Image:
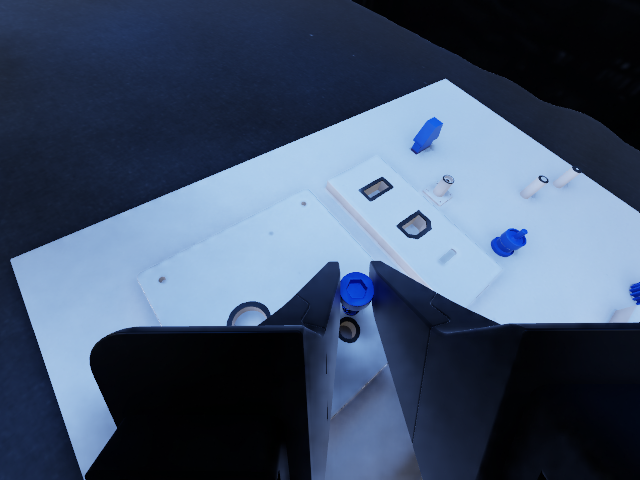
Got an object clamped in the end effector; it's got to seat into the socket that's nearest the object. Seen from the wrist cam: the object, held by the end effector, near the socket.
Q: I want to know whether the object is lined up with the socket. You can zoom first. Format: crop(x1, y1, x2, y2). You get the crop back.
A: crop(300, 260, 400, 360)
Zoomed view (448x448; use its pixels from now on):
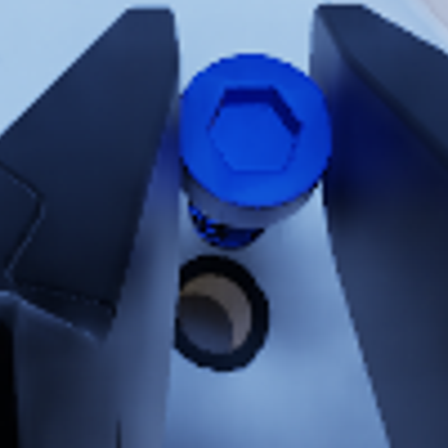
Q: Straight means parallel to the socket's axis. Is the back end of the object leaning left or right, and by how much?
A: Left, 10°
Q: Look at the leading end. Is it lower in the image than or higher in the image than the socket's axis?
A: higher
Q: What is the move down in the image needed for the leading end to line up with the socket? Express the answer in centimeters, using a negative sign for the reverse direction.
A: +0.5
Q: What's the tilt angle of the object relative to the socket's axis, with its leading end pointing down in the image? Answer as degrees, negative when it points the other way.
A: -4
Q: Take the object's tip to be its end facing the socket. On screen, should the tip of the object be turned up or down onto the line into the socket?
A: down
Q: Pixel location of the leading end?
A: [229, 208]
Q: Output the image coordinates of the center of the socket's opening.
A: [215, 312]
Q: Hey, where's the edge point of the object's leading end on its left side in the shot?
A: [187, 208]
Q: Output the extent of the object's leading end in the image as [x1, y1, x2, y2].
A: [188, 167, 270, 249]
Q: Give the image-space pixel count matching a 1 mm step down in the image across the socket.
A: 9.1
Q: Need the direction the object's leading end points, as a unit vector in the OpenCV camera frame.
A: [0.04, 0.45, 0.89]
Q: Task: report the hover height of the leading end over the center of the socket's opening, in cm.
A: 2.2 cm
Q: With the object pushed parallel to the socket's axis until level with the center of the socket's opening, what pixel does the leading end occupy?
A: [185, 263]
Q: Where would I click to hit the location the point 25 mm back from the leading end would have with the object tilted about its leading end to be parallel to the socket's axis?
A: [297, 119]
